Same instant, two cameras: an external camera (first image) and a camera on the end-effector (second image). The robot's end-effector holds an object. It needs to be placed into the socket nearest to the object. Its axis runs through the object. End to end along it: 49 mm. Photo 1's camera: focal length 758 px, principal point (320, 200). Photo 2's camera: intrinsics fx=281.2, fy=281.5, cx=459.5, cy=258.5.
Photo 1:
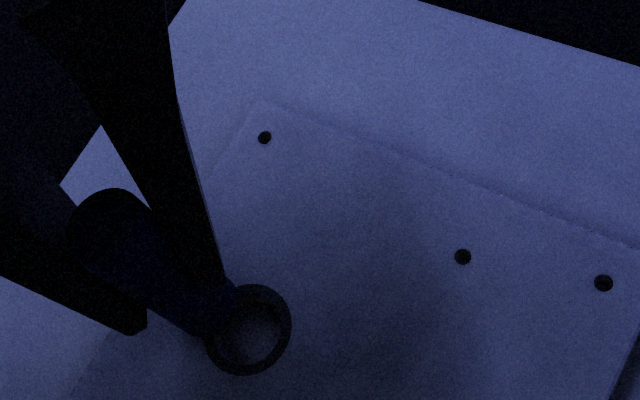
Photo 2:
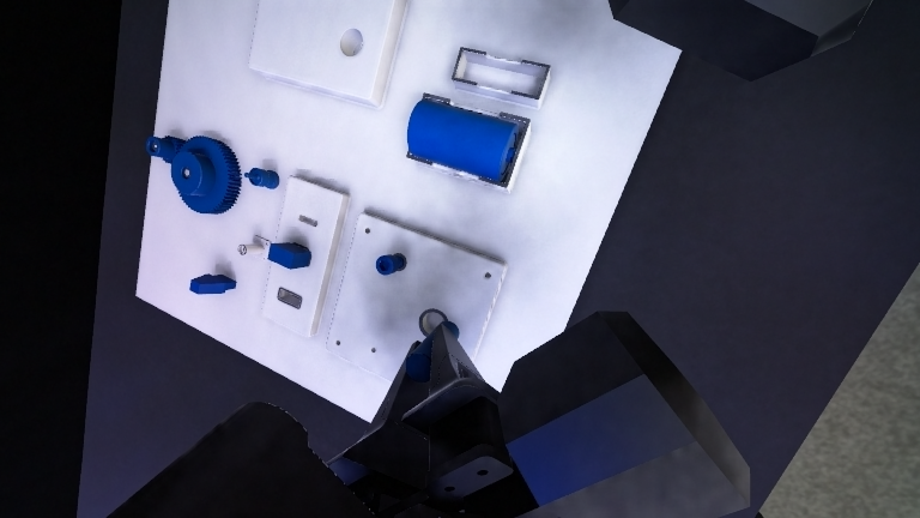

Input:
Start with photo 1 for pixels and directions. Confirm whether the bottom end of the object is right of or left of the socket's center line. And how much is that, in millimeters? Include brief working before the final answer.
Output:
Leading end at (207, 305), socket at (246, 328)
Gap along the axis ≈ 1.6 mm
Pushed straight in, it lands at (210, 307)
Its miss has a component of 38.1 px left
Scale that way ≈ 3.92 px/mm
Offset = 38.1 / 3.92 = 9.7 mm
=> left, 9.7 mm

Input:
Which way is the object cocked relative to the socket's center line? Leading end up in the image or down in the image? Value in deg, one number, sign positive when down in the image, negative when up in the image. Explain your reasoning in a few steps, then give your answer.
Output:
Leading end at (207, 305)
30 mm back along its center line: (150, 262)
If it were straight, that would be at (149, 265)
The difference has a component of 2.7 px up in the image
At about 4.62 px/mm, that's 2.7 / 4.62 = 0.6 mm
Its back end leans asin(0.6 / 30) = 1° that way, so its leading end points down in the image
=> 1

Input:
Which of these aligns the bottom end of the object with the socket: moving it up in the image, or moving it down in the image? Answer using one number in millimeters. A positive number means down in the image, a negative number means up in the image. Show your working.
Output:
Leading end at (207, 305), socket at (246, 328)
Gap along the axis ≈ 1.6 mm
Pushed straight in, it lands at (210, 307)
Its miss has a component of 24.7 px up in the image
Scale that way ≈ 4.08 px/mm
Offset = 24.7 / 4.08 = 6.1 mm
=> 6.1
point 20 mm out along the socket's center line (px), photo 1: (213, 305)
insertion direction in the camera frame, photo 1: [0.27, 0.40, 0.88]
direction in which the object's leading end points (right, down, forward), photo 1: [0.26, 0.42, 0.87]
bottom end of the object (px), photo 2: (448, 332)
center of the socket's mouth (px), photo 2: (433, 324)
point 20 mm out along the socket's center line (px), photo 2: (422, 334)
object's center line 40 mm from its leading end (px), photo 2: (426, 359)
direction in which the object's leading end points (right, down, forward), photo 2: [0.25, -0.12, 0.96]
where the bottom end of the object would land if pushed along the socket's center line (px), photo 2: (448, 331)
